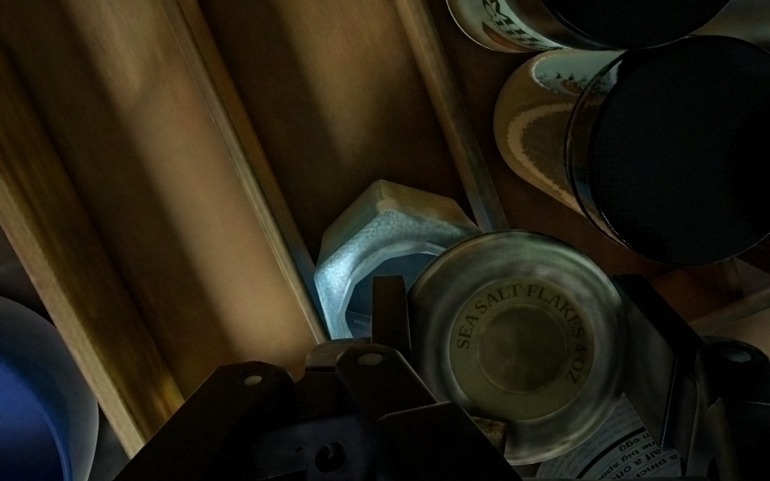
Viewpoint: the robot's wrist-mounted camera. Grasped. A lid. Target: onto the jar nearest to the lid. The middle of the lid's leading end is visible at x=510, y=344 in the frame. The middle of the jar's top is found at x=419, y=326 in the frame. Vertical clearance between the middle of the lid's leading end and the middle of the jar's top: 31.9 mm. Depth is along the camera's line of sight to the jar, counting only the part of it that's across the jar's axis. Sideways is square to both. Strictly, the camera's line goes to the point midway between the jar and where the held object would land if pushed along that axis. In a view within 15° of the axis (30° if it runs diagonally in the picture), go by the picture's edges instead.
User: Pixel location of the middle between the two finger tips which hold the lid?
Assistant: x=500, y=310
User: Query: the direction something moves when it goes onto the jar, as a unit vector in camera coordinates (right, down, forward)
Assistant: [-0.07, -0.23, 0.97]
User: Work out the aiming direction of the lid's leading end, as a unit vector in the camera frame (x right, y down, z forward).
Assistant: [-0.04, -0.08, 1.00]
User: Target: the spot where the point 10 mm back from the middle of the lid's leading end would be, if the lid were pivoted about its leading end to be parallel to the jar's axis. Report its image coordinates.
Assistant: x=521, y=362
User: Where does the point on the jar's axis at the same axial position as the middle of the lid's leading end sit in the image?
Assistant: x=435, y=376
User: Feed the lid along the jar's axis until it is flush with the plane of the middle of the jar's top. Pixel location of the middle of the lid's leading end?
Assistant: x=481, y=299
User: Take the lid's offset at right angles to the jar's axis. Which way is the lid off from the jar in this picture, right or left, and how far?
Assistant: Right, 17.6 mm
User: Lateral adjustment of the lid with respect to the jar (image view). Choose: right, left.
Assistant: Left
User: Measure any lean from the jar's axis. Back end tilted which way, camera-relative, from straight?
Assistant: Toward the camera.
